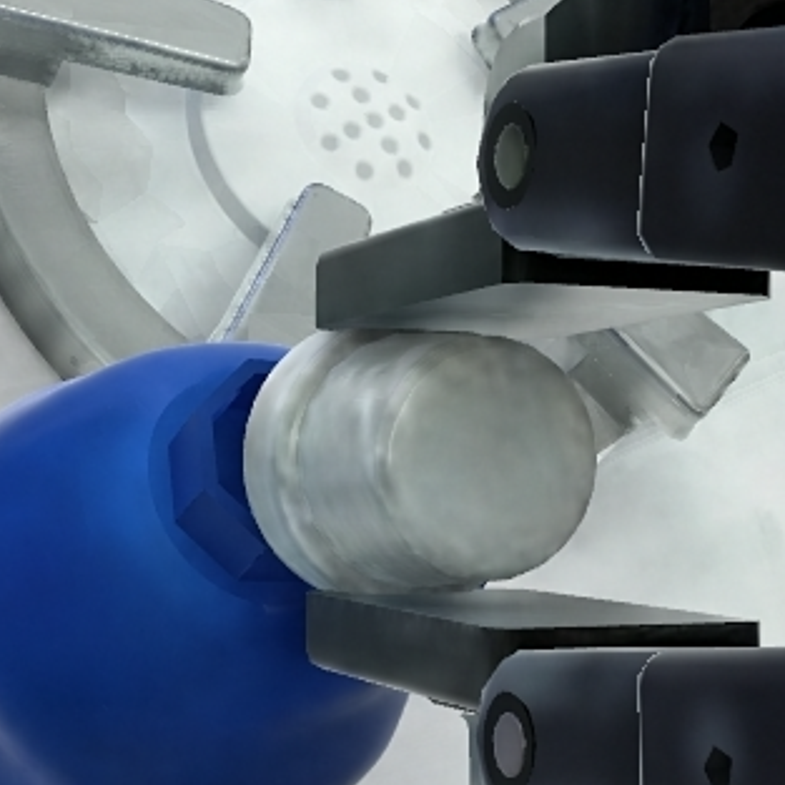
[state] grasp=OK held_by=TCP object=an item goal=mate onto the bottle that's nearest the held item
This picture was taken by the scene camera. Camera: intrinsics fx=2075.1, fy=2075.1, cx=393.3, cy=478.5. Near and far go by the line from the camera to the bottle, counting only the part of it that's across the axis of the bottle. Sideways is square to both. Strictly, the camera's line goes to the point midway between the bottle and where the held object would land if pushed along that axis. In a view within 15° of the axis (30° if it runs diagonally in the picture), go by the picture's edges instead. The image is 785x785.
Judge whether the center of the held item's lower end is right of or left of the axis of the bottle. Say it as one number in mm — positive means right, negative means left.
5.4
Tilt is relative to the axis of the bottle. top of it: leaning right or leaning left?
right
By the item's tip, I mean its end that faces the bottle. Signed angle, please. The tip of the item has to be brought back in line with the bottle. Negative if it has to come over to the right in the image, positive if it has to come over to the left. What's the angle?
-15.3°
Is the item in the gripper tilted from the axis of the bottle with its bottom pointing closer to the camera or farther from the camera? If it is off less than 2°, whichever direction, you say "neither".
farther
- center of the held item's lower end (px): (374, 460)
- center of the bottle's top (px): (297, 454)
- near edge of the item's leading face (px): (272, 553)
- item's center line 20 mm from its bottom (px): (474, 457)
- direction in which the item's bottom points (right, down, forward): [-0.41, 0.01, 0.91]
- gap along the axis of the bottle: 6.3 mm
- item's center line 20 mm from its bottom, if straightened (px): (470, 363)
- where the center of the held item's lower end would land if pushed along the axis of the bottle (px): (347, 487)
